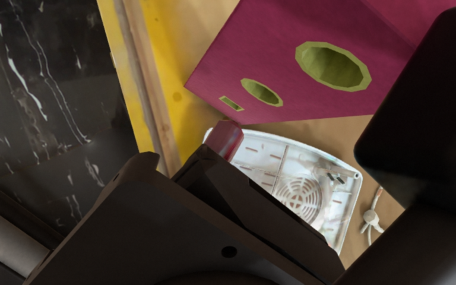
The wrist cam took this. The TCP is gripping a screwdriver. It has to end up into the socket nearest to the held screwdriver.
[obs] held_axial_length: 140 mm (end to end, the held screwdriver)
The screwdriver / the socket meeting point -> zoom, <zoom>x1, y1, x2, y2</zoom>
<zoom>200, 40, 320, 160</zoom>
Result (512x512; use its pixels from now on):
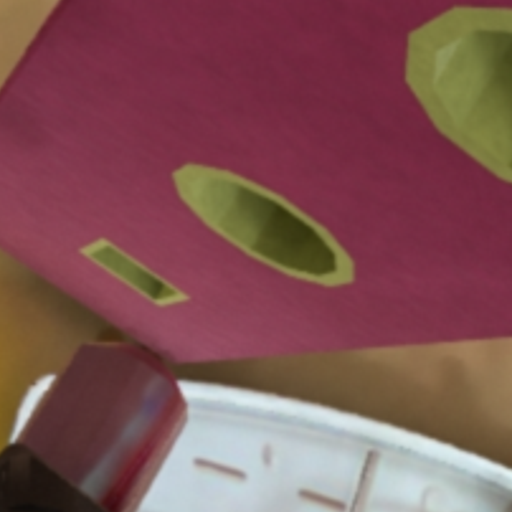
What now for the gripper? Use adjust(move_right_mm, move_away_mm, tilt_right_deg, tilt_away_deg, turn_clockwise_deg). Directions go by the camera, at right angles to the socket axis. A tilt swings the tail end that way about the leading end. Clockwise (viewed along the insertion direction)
adjust(4.9, -5.7, -1, 16, 0)
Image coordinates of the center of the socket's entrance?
[262, 227]
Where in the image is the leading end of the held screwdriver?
[140, 366]
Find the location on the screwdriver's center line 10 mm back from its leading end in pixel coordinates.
[110, 417]
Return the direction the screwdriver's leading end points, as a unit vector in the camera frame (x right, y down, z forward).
[0.47, -0.80, 0.37]
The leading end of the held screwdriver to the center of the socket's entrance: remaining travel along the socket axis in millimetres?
27 mm
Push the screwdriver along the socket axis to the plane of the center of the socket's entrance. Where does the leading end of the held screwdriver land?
[229, 220]
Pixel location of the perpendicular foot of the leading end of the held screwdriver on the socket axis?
[171, 377]
